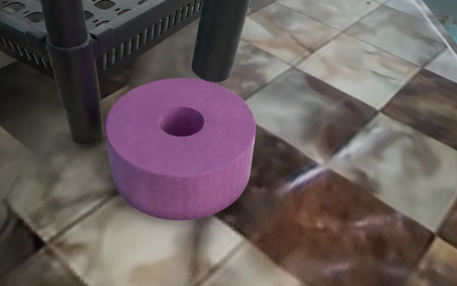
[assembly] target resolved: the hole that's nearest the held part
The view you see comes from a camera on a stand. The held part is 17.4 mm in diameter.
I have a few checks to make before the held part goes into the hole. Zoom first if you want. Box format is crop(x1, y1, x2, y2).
crop(120, 0, 330, 210)
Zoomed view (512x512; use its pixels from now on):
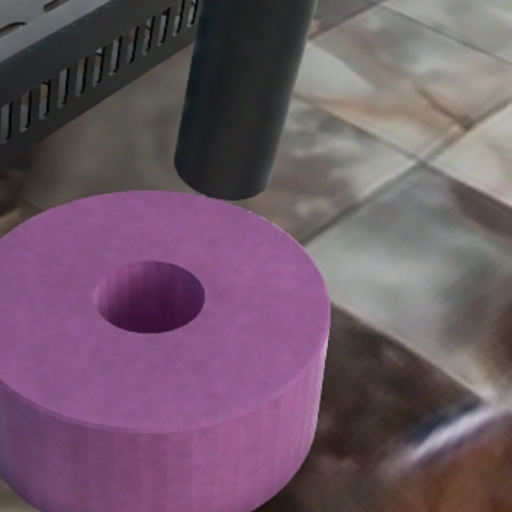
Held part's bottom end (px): (222, 166)
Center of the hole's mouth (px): (149, 296)
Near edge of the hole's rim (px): (147, 333)
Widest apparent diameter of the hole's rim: 111 px
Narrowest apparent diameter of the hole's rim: 73 px
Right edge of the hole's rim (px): (205, 297)
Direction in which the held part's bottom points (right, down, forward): [-0.20, 0.65, 0.74]
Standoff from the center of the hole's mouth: 33.6 mm
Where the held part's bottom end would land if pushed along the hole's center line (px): (216, 308)
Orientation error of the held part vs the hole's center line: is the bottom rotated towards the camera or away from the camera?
Away
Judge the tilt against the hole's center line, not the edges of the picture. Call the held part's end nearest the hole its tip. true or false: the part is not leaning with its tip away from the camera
false
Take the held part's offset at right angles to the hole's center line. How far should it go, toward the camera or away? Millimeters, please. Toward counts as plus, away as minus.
-3.5 mm
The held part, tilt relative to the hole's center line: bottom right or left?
Left
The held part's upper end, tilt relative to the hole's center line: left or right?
Right
